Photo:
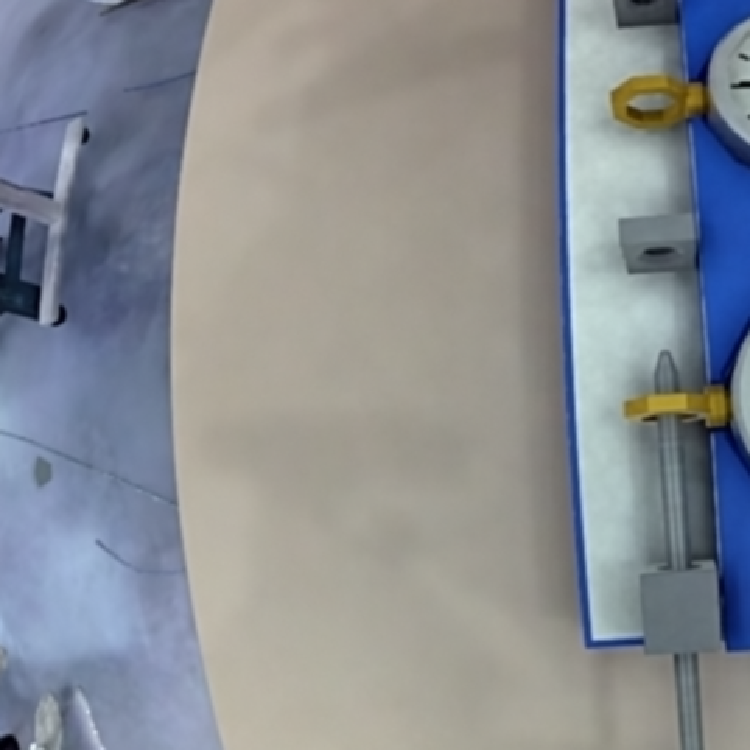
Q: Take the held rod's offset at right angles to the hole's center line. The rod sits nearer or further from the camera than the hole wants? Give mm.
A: Nearer, 3 mm.

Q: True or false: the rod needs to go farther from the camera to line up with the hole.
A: True

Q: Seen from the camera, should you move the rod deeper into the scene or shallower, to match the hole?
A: Deeper
